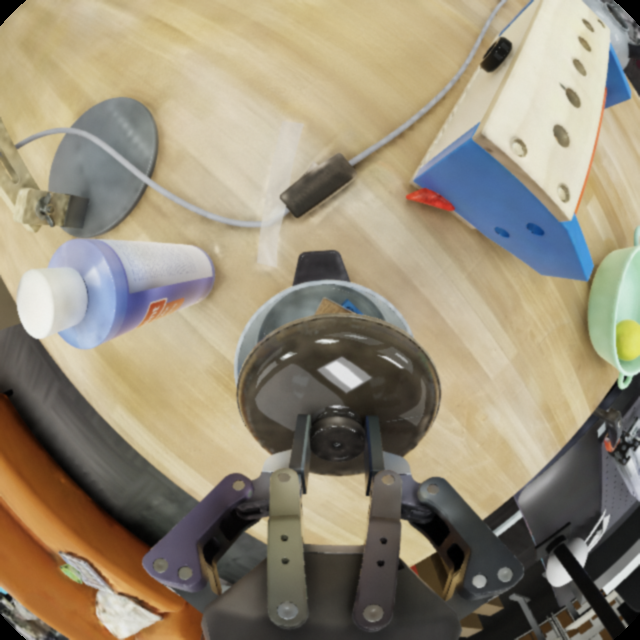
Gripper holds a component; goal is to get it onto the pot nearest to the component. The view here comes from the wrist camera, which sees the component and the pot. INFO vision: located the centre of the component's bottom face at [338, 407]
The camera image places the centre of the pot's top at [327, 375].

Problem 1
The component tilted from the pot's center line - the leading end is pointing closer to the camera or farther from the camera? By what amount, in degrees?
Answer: Closer, 12°
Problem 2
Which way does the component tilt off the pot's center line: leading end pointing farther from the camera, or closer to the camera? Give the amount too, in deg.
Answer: Closer, 12°
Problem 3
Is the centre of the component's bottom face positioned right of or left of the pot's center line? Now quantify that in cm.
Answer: Right, 0.46 cm
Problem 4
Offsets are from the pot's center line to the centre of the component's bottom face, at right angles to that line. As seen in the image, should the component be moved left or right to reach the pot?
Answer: Left
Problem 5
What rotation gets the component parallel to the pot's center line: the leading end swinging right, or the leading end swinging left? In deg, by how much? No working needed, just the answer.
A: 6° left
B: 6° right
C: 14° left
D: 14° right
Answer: A
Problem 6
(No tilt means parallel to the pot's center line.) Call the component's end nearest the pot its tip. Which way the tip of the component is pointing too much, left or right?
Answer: It points too much to the right.
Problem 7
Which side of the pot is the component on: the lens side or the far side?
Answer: the far side
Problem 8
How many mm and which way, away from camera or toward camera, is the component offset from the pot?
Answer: 13.2 mm away from the camera.
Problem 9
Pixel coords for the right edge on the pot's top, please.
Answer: [419, 361]
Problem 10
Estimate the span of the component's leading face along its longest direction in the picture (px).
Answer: 202 px
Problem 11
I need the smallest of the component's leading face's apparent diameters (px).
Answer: 157 px
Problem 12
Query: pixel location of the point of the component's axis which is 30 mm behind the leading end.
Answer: [338, 443]
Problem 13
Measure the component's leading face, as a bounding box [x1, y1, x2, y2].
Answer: [238, 311, 440, 468]
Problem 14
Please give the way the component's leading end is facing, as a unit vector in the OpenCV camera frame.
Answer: [0.06, -0.41, 0.91]
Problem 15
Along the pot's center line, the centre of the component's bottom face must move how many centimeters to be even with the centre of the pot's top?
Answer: 2.05 cm
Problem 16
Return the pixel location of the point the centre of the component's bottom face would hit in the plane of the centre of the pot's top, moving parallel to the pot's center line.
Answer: [336, 392]
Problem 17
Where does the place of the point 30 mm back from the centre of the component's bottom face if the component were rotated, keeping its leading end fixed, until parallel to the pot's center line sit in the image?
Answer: [343, 433]
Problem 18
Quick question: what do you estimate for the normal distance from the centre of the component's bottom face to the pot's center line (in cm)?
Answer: 1.40 cm
